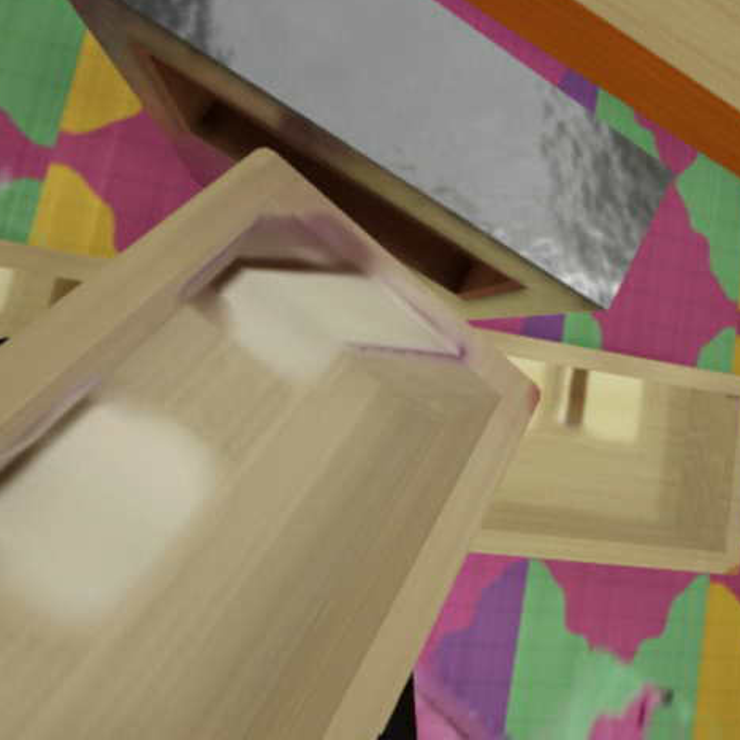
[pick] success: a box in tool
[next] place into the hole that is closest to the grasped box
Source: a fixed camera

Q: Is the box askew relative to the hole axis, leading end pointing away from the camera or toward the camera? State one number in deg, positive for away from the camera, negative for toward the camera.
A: 25

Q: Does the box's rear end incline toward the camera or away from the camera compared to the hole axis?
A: toward

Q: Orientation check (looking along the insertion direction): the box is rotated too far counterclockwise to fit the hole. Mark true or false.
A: False

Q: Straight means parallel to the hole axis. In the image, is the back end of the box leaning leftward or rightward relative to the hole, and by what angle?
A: Leftward, 9°

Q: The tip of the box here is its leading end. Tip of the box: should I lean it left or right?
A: Left.

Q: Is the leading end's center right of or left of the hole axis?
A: right

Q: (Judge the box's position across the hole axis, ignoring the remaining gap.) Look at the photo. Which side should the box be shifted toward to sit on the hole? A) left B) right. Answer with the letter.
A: A
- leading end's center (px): [374, 305]
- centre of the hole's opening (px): [334, 199]
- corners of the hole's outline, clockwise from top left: [146, 52], [511, 281], [456, 294], [191, 133]
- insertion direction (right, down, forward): [0.48, -0.85, 0.20]
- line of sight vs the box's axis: 59°
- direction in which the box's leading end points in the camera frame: [0.45, -0.65, 0.61]
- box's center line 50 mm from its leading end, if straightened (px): [252, 512]
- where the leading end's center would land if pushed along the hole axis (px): [410, 245]
